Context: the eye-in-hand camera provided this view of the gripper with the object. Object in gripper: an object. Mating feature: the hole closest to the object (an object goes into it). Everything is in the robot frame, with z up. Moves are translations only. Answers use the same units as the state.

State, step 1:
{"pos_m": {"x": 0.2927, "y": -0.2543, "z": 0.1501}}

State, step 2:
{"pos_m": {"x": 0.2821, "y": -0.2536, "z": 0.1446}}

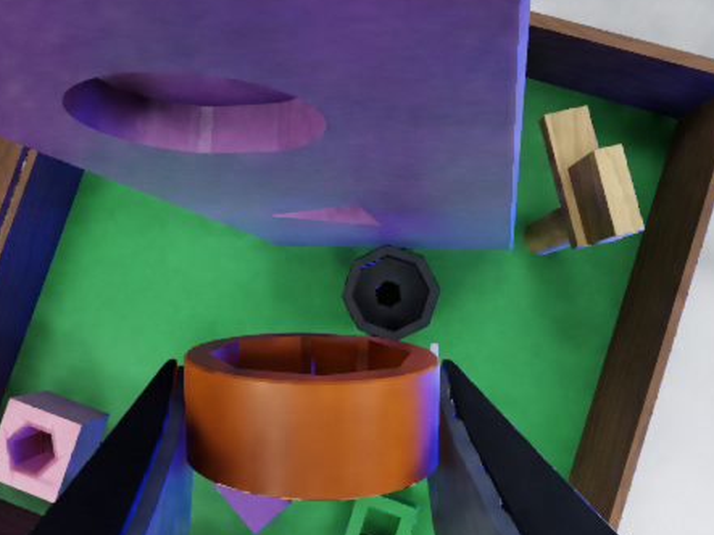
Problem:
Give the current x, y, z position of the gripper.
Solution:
{"x": 0.2821, "y": -0.2536, "z": 0.1446}
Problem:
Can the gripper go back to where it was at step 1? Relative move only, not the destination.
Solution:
{"x": 0.0106, "y": -0.0007, "z": 0.0055}
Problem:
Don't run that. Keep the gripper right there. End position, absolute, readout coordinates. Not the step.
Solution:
{"x": 0.2821, "y": -0.2536, "z": 0.1446}
